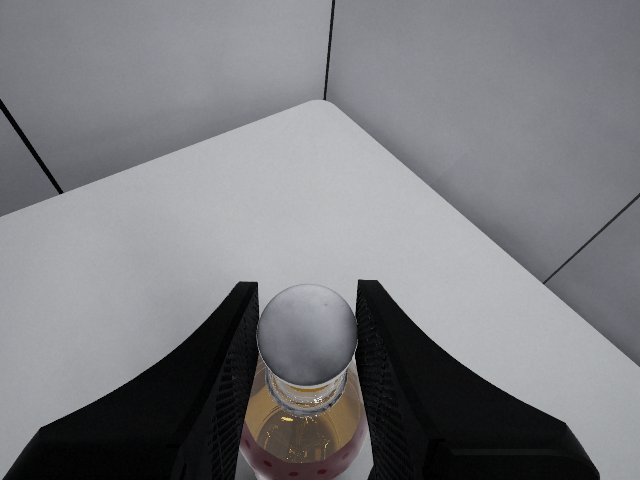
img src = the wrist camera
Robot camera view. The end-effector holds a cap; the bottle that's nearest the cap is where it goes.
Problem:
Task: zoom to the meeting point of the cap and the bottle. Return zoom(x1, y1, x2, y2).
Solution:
zoom(210, 260, 380, 430)
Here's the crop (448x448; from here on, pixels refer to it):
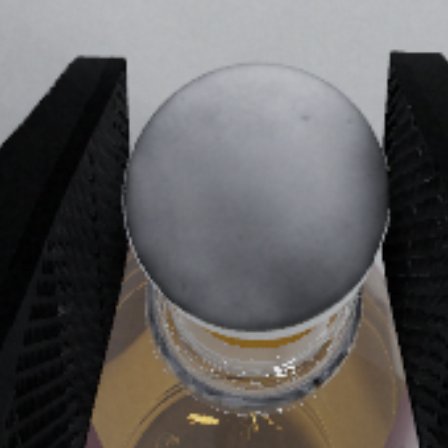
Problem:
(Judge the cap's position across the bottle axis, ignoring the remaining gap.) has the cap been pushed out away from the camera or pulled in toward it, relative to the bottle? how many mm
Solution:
pushed out away from the camera, 2.6 mm
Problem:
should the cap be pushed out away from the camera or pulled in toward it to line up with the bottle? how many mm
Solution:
pulled in toward the camera, 2.6 mm
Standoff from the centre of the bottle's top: 9.5 mm
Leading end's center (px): (259, 208)
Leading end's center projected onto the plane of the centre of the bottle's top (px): (256, 236)
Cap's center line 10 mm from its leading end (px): (257, 191)
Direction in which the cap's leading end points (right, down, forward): [0.00, 0.42, 0.91]
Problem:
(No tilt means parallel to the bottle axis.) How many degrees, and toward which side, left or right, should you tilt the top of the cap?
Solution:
2.9 degrees, right
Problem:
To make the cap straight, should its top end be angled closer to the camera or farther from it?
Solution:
It should be angled farther from the camera.
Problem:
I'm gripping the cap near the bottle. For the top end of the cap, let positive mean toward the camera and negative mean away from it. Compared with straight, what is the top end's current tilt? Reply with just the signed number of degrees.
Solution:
11.5
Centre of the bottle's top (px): (259, 256)
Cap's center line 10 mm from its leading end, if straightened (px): (263, 175)
